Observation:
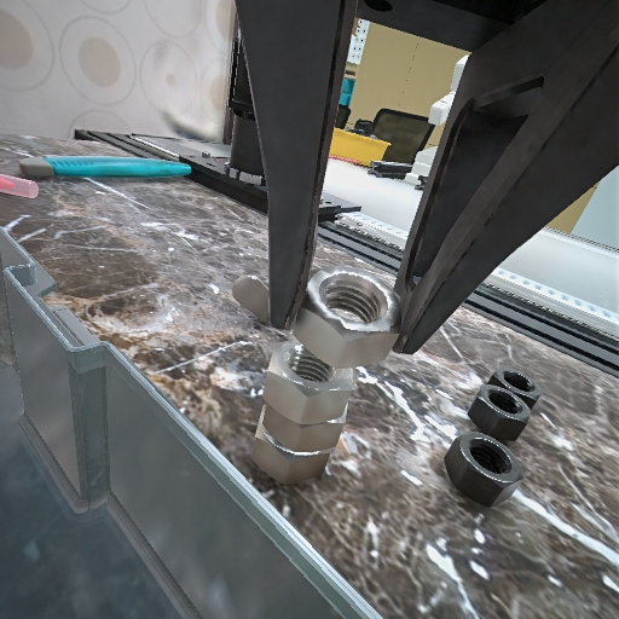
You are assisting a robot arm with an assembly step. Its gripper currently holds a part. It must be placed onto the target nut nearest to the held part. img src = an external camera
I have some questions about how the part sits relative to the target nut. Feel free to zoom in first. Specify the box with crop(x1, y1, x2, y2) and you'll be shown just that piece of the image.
crop(260, 230, 470, 440)
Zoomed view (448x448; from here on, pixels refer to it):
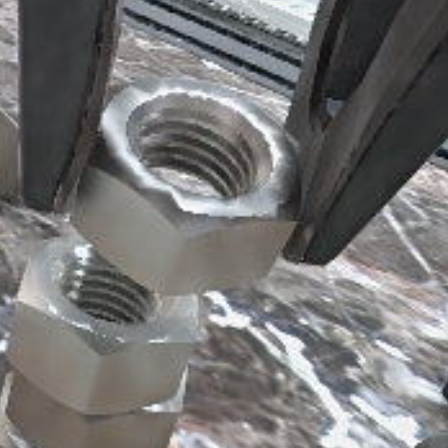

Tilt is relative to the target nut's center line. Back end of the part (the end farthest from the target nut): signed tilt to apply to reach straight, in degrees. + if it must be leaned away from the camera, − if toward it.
15°

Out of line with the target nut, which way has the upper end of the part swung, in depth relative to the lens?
Toward the lens

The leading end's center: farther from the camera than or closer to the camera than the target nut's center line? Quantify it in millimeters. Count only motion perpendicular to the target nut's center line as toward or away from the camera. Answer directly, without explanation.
4 mm closer

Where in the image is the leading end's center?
(171, 216)

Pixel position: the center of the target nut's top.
(113, 282)

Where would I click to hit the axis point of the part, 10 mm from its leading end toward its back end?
(194, 157)

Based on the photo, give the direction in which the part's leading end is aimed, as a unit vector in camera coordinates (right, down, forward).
[-0.21, 0.71, 0.68]

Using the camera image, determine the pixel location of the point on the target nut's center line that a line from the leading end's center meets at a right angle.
(139, 191)

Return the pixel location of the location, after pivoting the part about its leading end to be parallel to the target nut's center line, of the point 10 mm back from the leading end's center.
(194, 144)

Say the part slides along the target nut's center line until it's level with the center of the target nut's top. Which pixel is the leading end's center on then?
(142, 308)
